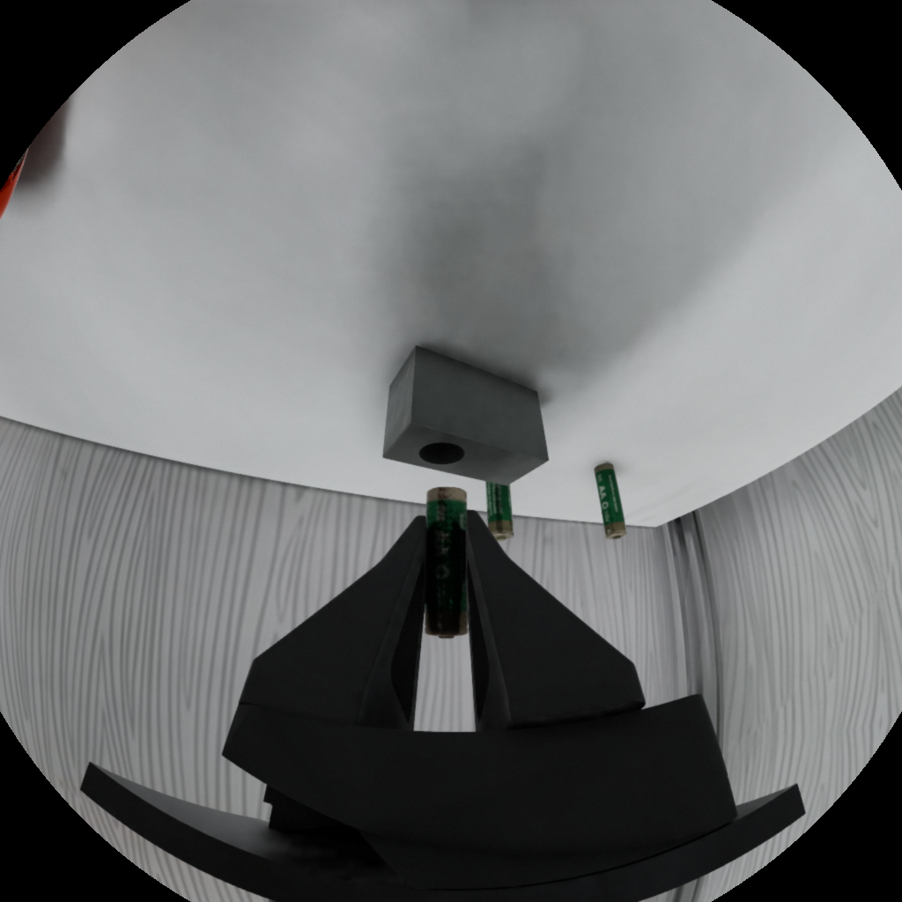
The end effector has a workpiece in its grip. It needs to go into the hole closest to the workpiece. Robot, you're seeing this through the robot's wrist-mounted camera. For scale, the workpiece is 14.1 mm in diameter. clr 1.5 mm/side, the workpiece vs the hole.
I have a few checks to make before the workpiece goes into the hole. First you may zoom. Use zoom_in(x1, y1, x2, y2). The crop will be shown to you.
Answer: zoom_in(320, 370, 590, 640)
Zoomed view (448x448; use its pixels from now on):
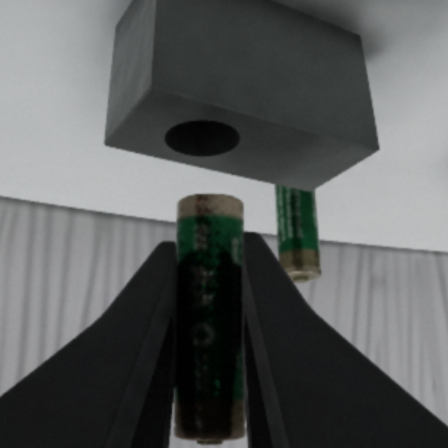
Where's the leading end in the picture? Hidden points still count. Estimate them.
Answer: (210, 200)
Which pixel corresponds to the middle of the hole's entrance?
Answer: (202, 139)
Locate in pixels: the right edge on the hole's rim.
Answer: (240, 139)
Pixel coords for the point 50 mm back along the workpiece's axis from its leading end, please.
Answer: (209, 442)
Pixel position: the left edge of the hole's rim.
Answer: (164, 139)
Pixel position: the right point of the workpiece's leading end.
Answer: (243, 200)
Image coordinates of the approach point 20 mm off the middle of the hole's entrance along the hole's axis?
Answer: (202, 222)
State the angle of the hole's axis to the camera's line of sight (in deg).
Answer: 62°
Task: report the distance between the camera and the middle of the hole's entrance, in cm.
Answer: 13.4 cm
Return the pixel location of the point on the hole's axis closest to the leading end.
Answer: (202, 204)
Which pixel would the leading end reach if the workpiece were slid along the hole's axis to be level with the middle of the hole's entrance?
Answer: (209, 134)
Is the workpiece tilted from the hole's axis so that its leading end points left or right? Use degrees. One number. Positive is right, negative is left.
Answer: 1
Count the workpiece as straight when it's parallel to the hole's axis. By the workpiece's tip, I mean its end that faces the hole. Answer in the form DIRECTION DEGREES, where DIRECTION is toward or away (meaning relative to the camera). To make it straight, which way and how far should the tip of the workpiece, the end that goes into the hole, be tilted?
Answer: away 6
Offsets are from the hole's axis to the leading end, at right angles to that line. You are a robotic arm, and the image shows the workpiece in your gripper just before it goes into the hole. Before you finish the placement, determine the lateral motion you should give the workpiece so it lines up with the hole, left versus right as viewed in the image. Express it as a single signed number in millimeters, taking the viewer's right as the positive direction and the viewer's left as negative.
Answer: -1.7 mm
